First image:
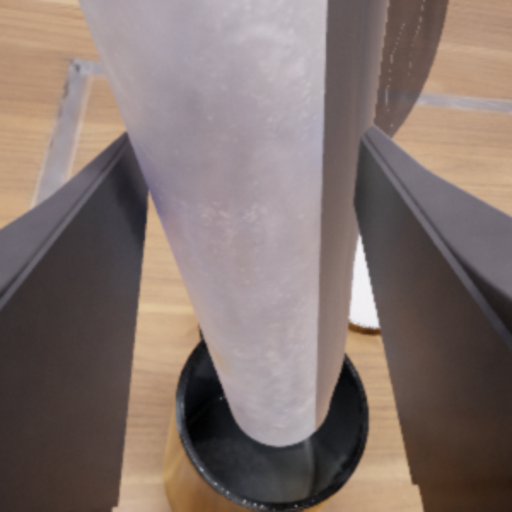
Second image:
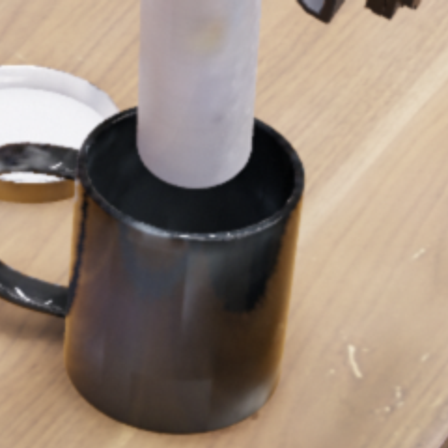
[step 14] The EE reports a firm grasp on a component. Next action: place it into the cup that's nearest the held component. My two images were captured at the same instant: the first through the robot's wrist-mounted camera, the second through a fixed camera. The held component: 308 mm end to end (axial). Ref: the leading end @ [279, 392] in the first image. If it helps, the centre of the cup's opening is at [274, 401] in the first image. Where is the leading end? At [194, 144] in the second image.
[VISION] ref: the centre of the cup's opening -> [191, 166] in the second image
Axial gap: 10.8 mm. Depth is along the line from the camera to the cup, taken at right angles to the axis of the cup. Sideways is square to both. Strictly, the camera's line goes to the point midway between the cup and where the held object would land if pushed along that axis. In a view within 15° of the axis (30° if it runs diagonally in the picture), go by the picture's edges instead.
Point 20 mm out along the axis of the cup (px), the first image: [283, 384]
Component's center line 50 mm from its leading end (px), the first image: [275, 353]
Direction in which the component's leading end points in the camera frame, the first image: [0.04, 0.59, 0.80]
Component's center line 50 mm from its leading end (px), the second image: [198, 62]
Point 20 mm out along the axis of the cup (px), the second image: [195, 126]
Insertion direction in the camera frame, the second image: [-0.12, 0.75, 0.65]
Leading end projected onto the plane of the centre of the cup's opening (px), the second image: [192, 166]
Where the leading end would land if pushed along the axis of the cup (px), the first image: [275, 401]

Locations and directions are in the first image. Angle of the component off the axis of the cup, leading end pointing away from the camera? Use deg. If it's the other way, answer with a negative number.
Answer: 11

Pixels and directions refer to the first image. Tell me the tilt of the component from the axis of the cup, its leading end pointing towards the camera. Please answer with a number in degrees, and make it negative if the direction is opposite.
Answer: -11

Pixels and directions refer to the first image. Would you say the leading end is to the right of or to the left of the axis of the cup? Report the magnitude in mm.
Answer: Right, 0.2 mm

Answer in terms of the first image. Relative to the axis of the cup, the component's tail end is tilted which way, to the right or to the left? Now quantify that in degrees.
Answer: Left, 9°
